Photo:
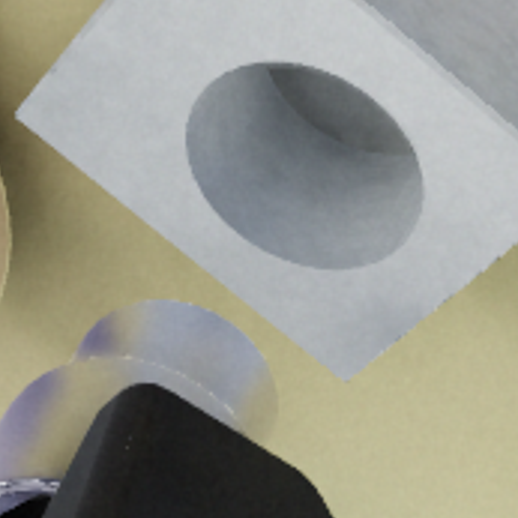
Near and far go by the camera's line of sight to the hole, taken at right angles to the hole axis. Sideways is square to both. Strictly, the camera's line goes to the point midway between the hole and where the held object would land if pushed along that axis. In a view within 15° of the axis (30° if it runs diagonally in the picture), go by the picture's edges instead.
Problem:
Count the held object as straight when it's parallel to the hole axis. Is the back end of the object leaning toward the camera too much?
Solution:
Yes
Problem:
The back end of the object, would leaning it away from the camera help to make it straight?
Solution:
Yes
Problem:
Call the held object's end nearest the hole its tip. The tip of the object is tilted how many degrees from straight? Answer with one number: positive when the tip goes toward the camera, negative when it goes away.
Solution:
-15°
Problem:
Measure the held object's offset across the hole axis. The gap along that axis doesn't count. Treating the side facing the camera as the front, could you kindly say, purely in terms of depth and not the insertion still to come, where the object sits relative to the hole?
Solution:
Behind it
